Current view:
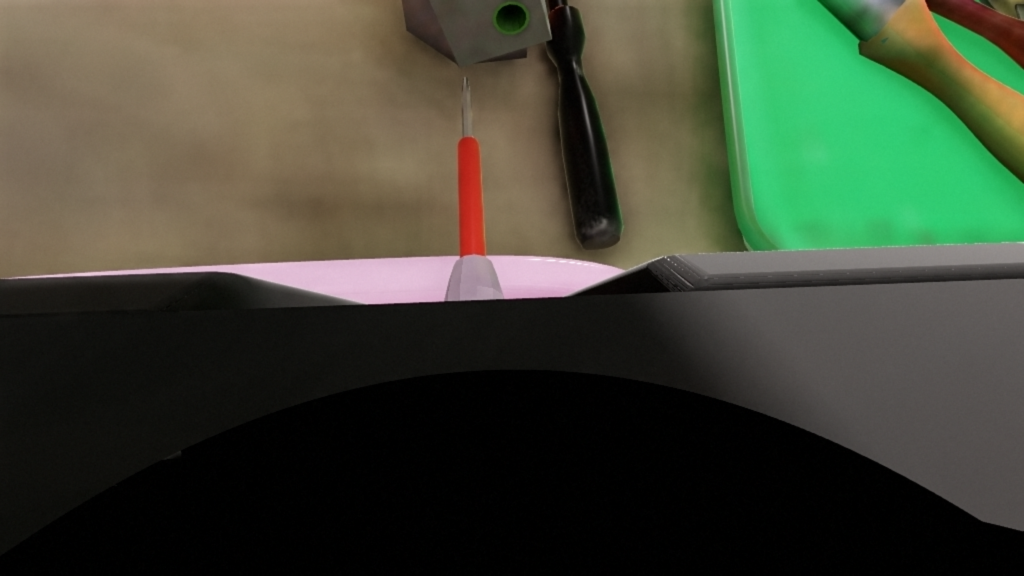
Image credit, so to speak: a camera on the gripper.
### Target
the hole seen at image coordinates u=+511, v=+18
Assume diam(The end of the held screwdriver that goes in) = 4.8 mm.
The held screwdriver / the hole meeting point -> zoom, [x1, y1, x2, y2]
[340, 0, 600, 260]
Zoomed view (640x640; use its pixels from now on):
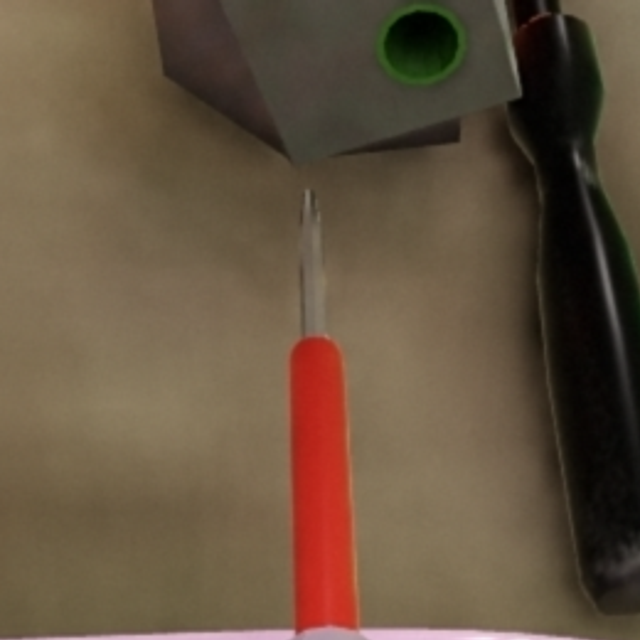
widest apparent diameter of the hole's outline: 76 px
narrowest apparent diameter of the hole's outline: 67 px
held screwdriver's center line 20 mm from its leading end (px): [315, 340]
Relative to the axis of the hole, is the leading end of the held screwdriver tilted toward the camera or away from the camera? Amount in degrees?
2° away
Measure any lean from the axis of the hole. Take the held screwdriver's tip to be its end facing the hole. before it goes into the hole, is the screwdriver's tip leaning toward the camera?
no
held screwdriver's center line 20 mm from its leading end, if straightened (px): [318, 347]
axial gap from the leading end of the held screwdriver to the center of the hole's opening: 16.8 mm
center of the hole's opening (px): [421, 45]
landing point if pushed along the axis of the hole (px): [302, 81]
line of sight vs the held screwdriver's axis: 36°
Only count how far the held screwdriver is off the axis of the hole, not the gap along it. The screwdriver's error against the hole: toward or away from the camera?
Away
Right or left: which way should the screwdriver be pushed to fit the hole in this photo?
It should be pushed to the right.
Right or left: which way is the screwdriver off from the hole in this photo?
It's off to the left.
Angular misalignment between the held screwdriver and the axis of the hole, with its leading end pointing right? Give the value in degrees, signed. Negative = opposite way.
1
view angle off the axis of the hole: 34°
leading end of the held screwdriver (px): [309, 193]
